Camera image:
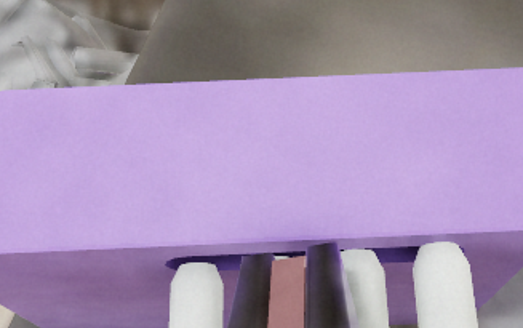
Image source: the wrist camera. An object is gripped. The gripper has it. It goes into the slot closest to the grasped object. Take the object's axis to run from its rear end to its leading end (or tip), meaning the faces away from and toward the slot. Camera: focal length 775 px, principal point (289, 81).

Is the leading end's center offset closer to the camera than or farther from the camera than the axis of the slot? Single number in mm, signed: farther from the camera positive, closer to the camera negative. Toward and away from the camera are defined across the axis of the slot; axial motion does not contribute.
-3.7
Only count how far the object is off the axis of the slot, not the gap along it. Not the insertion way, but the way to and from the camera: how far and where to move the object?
3.7 mm farther from the camera
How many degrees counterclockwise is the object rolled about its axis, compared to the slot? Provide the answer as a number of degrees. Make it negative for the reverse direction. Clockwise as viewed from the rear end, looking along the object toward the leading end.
11
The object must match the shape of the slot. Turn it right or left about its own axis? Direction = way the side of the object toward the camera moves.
right
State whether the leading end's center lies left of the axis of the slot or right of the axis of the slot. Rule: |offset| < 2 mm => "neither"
neither
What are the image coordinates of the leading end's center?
(314, 257)
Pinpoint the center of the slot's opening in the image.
(315, 258)
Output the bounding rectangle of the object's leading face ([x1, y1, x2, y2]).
[168, 239, 462, 273]
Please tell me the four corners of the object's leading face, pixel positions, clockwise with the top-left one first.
(168, 263), (462, 239), (462, 251), (183, 273)
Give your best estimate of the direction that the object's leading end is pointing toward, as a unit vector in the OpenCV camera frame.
[-0.03, -0.89, 0.45]
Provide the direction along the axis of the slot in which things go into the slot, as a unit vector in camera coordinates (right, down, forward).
[-0.04, -0.89, 0.45]
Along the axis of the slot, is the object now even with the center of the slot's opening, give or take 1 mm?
yes
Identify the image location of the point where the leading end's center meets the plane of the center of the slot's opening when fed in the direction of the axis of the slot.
(314, 253)
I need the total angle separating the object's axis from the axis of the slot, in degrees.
1°
